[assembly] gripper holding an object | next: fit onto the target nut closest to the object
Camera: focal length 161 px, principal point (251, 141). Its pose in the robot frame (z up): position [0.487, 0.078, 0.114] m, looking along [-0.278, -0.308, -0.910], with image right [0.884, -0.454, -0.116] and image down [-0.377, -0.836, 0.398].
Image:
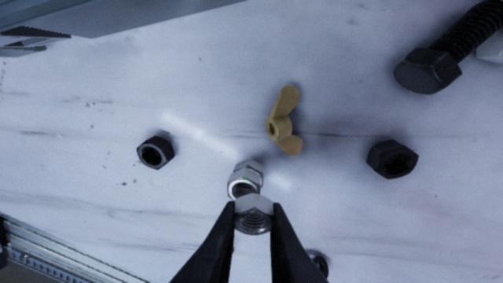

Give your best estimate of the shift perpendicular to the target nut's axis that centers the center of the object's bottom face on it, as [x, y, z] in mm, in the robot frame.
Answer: [-8.0, 3.7, 0.0]

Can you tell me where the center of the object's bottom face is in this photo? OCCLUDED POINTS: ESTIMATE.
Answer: (253, 206)

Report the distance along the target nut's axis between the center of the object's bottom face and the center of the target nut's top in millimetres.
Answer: 12.3 mm

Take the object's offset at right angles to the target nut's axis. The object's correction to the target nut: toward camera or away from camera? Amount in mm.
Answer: Away from camera, 1.6 mm.

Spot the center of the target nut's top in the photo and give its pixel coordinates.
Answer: (243, 192)

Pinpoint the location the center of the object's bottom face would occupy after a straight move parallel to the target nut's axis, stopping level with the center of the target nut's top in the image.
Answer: (255, 192)

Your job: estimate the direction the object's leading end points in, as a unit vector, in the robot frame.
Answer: [-0.02, 0.14, -0.99]

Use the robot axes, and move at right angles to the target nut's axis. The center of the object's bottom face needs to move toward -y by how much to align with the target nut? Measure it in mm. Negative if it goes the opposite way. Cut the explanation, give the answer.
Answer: -3.7

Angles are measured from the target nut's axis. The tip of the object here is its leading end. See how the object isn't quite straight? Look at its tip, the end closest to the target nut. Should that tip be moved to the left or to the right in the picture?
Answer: Right

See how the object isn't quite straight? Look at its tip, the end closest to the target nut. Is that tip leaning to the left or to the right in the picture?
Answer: Left

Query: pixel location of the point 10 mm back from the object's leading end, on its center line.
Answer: (253, 220)

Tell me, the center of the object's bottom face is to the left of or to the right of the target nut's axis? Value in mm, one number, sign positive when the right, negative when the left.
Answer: 8.6

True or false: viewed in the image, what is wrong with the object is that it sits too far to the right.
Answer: True

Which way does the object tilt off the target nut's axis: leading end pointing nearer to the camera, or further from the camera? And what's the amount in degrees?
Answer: Nearer, 6 degrees

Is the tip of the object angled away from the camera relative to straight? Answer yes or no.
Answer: no
